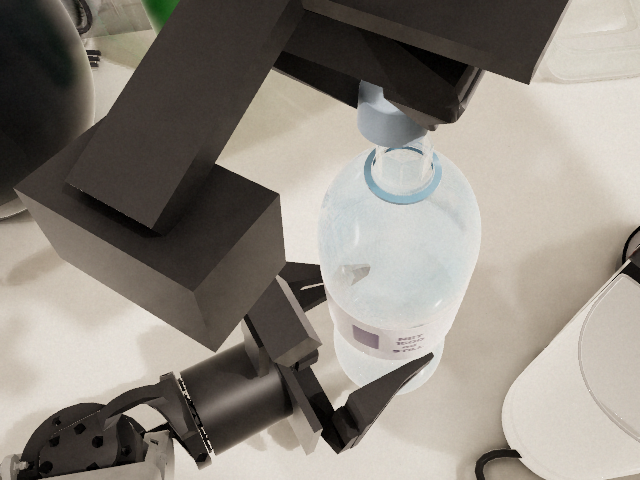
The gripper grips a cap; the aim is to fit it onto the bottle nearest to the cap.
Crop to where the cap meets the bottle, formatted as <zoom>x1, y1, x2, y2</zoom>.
<zoom>300, 40, 460, 200</zoom>
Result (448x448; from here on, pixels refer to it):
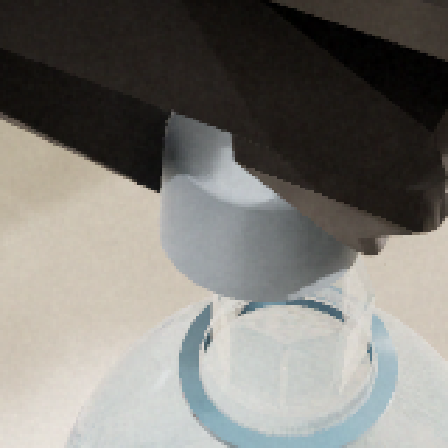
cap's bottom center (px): (260, 226)
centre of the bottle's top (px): (293, 286)
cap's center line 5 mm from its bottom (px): (263, 200)
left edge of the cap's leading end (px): (158, 219)
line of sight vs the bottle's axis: 38 degrees
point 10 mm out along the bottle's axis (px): (297, 240)
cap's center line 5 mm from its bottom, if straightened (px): (261, 202)
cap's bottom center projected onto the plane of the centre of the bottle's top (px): (259, 251)

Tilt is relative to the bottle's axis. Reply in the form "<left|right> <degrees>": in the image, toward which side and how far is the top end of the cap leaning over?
right 2

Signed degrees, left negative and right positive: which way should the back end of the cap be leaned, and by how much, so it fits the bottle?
-2°

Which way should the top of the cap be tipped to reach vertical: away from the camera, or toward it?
toward

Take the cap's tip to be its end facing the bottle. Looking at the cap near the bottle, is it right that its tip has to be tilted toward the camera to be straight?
No

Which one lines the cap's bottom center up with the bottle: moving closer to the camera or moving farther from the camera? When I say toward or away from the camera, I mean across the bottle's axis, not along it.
closer

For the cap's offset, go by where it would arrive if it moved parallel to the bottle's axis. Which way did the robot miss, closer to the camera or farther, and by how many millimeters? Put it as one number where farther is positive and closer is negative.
+6 mm
